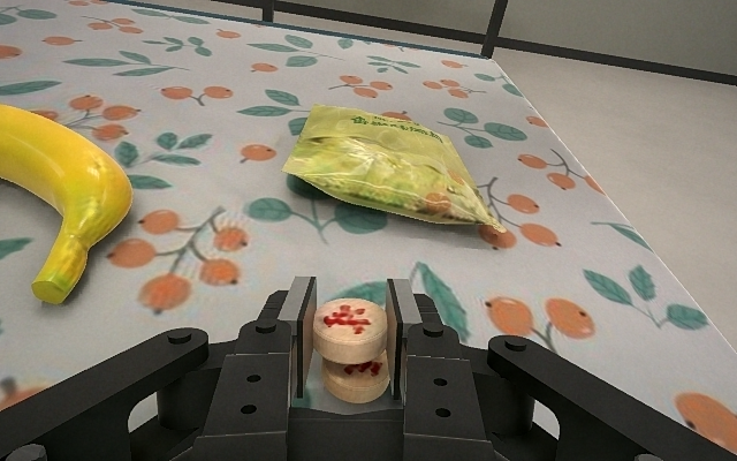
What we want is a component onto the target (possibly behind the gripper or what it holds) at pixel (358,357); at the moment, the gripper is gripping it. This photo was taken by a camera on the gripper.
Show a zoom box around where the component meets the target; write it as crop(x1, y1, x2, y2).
crop(250, 270, 420, 440)
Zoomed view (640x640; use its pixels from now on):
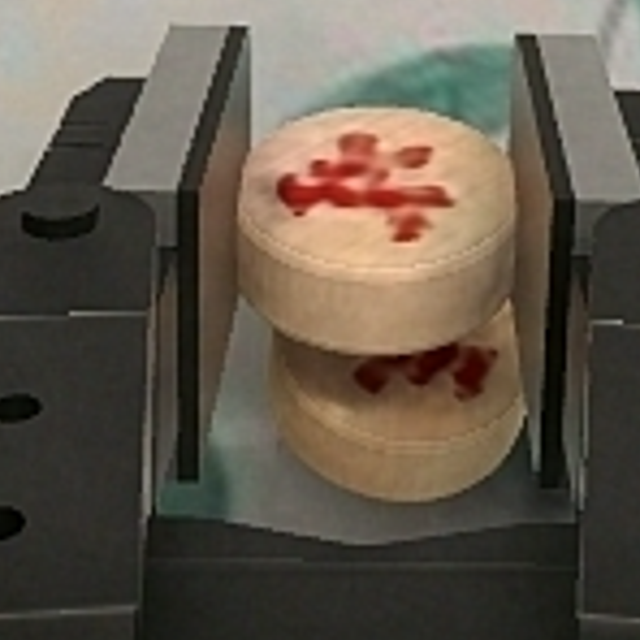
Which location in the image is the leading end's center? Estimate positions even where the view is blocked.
x=376, y=269
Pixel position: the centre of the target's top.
x=407, y=330
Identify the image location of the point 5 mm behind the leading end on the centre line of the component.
x=377, y=221
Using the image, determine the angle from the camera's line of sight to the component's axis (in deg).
53 degrees
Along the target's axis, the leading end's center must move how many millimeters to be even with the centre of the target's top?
11.9 mm
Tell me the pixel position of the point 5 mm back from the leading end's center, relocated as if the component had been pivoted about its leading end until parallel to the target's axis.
x=384, y=229
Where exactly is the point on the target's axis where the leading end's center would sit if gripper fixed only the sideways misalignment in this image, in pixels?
x=426, y=241
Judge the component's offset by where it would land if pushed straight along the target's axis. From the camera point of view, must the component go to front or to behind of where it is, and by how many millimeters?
To behind, 4.4 mm
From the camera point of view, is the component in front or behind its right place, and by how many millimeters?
In front, 4.4 mm
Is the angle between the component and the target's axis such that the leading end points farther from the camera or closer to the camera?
Closer
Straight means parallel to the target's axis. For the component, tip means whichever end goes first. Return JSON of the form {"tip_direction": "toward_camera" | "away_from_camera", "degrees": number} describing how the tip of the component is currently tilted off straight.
{"tip_direction": "toward_camera", "degrees": 10}
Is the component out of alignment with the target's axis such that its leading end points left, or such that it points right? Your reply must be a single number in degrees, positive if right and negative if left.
8
